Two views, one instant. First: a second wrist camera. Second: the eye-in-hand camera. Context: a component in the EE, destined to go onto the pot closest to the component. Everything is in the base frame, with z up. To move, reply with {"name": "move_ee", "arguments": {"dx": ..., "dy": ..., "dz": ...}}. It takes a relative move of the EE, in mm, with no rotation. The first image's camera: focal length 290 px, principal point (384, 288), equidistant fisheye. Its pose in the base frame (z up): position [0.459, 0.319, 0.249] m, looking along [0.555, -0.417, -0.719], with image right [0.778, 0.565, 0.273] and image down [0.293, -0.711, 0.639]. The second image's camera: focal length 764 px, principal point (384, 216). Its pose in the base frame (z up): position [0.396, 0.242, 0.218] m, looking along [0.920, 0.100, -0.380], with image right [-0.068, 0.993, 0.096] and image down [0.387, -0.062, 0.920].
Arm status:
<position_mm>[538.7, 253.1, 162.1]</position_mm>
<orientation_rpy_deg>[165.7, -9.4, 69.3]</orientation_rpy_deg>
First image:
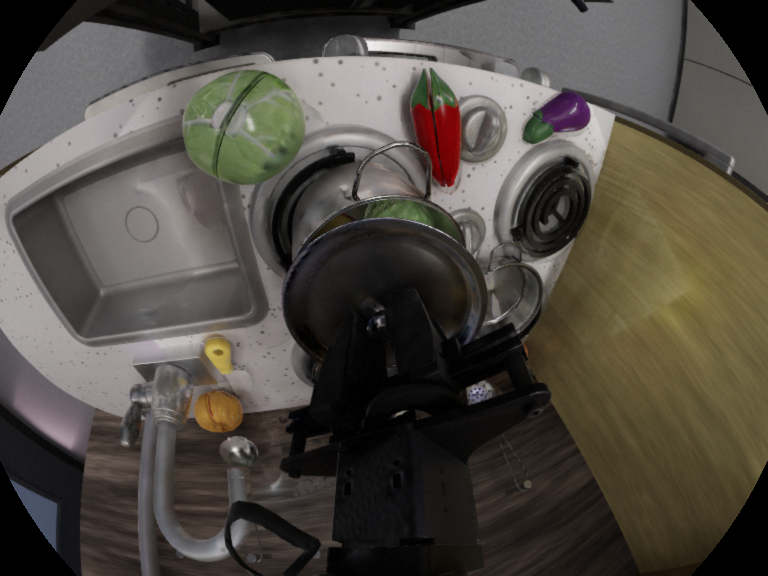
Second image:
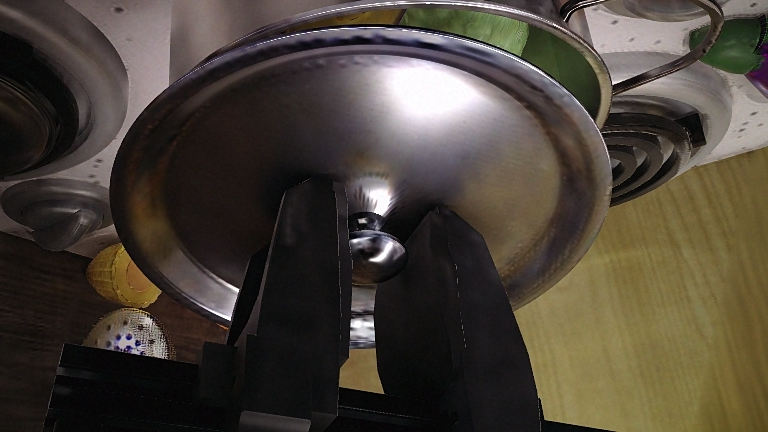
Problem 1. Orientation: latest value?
[165.7, -9.4, 69.3]
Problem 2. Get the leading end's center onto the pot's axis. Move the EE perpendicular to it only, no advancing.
{"name": "move_ee", "arguments": {"dx": -0.1, "dy": 6.4, "dz": 0.0}}
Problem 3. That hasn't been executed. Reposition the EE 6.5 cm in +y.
{"name": "move_ee", "arguments": {"dx": 0.0, "dy": 65.0, "dz": 0.0}}
